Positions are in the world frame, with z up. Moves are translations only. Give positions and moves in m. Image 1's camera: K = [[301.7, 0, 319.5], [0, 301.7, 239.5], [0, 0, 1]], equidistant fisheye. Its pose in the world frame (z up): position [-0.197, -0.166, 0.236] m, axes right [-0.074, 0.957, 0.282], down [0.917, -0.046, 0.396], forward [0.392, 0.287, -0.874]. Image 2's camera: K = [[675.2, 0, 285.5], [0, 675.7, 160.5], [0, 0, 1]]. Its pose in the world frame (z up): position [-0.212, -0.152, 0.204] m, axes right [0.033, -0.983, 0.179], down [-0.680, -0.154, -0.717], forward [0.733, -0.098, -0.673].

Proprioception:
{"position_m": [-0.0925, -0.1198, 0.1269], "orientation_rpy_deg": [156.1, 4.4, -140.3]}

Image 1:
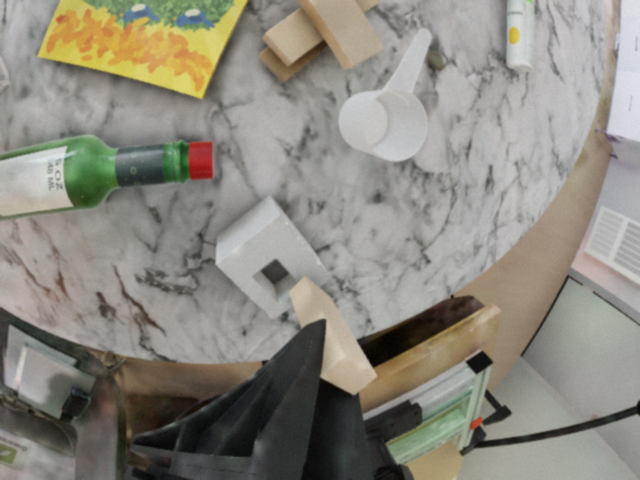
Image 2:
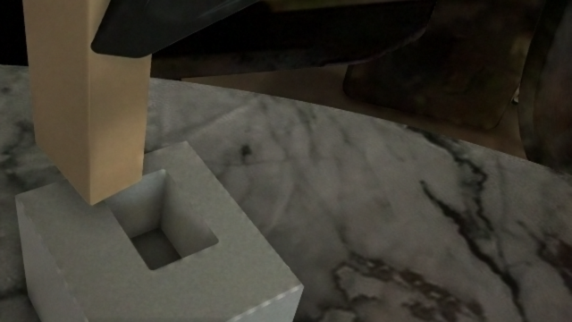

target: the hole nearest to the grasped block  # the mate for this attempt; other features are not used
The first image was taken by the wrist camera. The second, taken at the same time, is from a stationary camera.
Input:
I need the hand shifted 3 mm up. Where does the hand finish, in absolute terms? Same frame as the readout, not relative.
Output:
[-0.0925, -0.1198, 0.1299]

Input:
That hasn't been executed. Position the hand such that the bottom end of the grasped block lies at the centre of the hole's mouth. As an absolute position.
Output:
[-0.0953, -0.1384, 0.1137]
